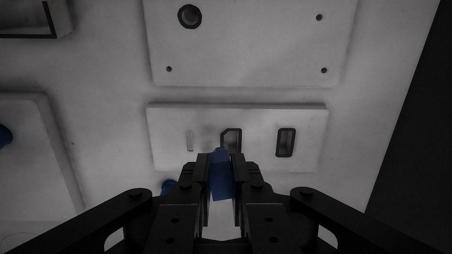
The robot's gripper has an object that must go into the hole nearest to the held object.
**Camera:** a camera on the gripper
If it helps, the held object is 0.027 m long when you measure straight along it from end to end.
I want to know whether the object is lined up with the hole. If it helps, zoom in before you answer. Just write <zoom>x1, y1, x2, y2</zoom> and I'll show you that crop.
<zoom>170, 100, 300, 230</zoom>
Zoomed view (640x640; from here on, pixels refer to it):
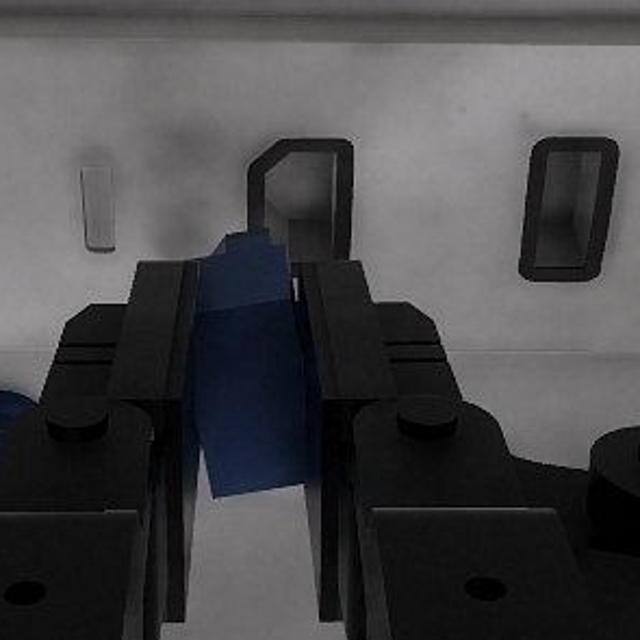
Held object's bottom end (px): (249,299)
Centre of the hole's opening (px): (299,210)
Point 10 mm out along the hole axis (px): (300,252)
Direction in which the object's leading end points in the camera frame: [-0.02, -0.28, 0.96]
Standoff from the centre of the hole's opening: 24.3 mm
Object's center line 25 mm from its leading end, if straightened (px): (244,443)
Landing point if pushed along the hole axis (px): (253,190)
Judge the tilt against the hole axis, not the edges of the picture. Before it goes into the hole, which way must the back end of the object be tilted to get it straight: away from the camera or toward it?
The back end must be tilted 15° away from the camera.
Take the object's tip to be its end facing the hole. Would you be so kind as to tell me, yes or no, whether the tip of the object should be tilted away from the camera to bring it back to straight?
No
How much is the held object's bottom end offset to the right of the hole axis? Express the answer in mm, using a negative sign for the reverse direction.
-6.3
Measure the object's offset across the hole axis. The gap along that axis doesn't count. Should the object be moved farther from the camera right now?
Yes
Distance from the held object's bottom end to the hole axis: 7.1 mm
